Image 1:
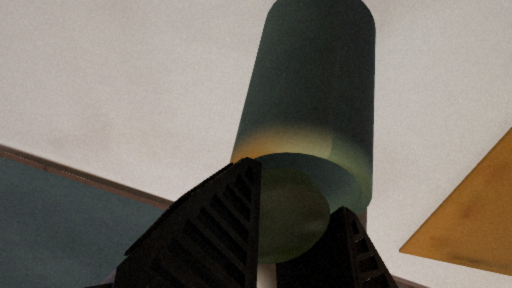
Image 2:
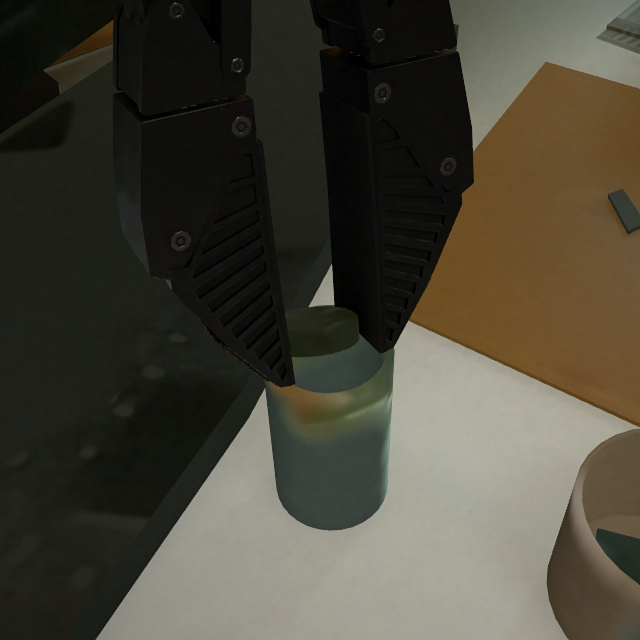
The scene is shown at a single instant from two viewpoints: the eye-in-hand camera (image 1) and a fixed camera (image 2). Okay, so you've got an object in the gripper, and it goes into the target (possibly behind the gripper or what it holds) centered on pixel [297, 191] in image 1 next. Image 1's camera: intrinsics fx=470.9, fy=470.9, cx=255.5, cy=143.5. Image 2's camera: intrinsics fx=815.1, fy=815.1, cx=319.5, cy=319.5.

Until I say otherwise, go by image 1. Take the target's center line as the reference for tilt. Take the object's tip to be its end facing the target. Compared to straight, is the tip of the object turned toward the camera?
No

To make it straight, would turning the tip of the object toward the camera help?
Yes

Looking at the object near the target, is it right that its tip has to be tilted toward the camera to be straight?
Yes

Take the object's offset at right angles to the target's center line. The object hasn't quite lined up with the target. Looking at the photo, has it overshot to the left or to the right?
It has overshot to the left.

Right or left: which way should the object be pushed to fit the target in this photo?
It should be pushed to the right.

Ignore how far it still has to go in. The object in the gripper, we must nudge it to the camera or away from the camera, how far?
Away from the camera, 1.5 mm.

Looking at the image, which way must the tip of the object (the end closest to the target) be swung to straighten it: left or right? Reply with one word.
right
